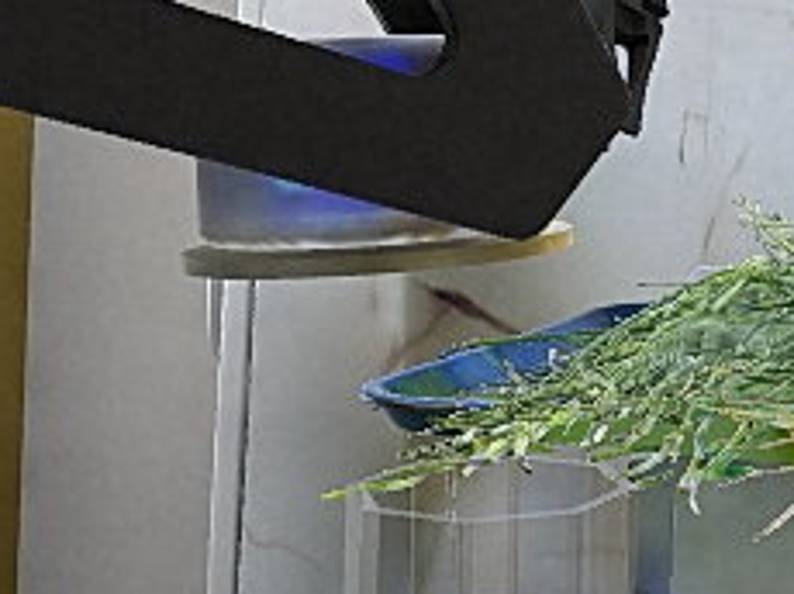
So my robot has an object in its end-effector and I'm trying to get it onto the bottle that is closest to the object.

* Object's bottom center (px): (383, 255)
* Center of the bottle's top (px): (491, 485)
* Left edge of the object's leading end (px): (183, 269)
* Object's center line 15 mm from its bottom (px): (376, 82)
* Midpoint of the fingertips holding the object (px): (543, 166)
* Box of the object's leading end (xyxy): [182, 235, 573, 279]
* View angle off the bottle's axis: 77°
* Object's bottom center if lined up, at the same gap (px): (496, 252)
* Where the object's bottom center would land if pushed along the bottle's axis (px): (377, 494)
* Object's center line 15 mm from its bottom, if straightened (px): (387, 82)
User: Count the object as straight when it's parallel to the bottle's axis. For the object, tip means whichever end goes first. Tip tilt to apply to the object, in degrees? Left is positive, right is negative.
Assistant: +4°
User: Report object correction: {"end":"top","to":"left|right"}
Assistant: {"end":"top","to":"right"}
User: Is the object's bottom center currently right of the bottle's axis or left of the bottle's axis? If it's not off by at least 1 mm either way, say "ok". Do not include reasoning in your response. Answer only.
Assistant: Left
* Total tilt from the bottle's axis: 4°
